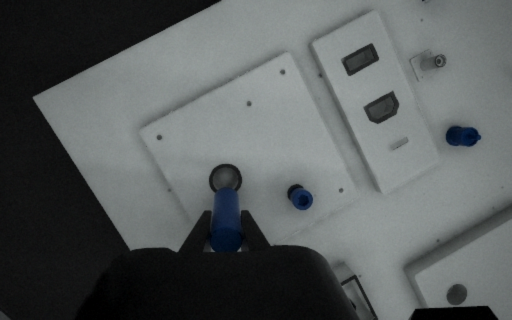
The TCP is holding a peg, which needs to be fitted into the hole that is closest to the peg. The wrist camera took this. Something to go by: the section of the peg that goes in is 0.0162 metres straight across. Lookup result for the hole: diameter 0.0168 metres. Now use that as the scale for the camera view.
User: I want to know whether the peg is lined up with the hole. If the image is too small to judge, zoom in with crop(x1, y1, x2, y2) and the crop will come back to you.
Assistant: crop(180, 140, 300, 260)
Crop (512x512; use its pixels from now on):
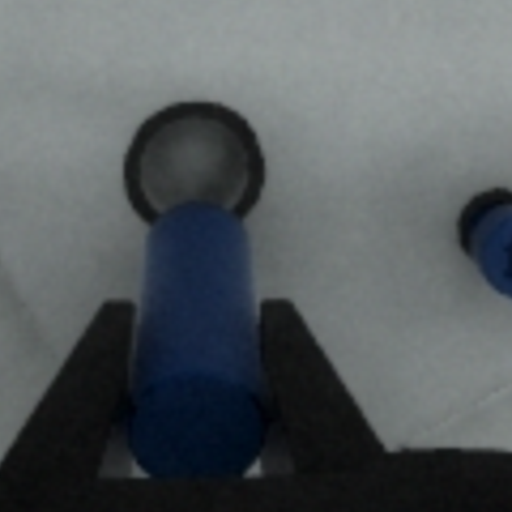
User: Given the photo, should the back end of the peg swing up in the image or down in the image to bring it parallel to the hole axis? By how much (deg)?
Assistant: 11 degrees up
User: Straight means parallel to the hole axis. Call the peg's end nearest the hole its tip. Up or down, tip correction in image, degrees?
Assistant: Down 11°
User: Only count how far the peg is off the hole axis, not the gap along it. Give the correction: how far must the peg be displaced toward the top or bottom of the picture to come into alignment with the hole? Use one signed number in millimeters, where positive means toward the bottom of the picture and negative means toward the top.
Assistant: -10.7 mm
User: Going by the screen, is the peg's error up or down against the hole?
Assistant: The error is down on the screen.
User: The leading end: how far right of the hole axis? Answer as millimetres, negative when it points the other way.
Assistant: 0.3
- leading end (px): (198, 249)
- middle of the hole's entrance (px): (194, 171)
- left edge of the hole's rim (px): (138, 172)
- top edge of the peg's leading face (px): (197, 199)
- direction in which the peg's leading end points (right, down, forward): [-0.09, -0.30, 0.95]
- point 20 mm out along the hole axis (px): (197, 197)
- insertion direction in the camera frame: [-0.12, -0.11, 0.99]
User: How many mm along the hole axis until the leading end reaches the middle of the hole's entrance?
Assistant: Can't tell exactly when looking along the axis: roughly 0 to 9 mm. A side view would settle it.
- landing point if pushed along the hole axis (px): (197, 238)
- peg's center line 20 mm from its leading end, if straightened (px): (201, 283)
